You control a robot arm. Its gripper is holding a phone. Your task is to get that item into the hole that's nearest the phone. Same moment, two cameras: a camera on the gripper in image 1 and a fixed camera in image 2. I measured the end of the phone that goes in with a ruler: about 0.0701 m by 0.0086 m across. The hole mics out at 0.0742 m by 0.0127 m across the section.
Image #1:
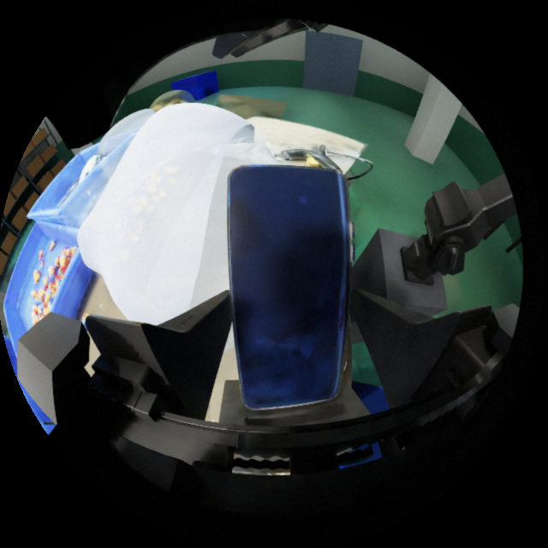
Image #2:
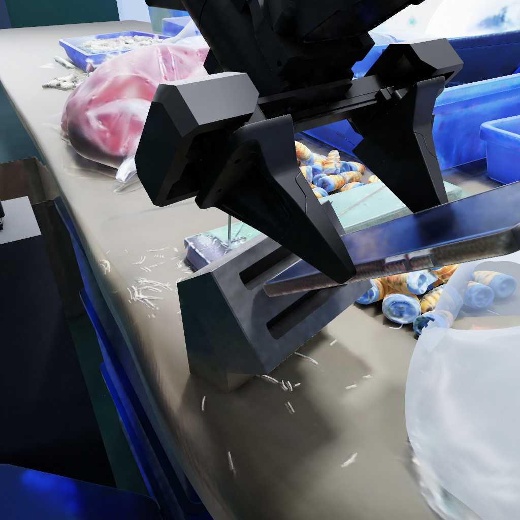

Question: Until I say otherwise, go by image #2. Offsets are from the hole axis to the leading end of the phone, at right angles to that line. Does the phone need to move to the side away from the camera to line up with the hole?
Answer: No
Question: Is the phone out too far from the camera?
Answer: Yes
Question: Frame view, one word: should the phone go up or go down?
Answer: up
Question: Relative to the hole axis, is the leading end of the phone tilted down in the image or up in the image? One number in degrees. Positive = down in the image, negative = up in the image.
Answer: 0
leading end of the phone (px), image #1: (292, 404)
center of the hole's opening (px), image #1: (297, 417)
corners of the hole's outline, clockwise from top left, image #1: (244, 416), (342, 401), (348, 412), (244, 429)
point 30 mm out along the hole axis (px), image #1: (298, 388)
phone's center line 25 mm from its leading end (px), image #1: (292, 378)
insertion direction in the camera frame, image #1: [0.04, 0.99, 0.12]
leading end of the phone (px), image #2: (299, 266)
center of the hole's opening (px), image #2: (285, 255)
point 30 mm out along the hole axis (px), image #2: (315, 245)
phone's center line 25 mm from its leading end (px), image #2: (325, 260)
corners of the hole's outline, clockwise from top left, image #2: (237, 273), (318, 222), (326, 239), (247, 292)
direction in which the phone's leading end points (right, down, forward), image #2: [-0.52, 0.16, 0.84]
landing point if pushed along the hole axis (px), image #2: (294, 268)
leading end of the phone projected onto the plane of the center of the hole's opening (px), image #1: (292, 408)
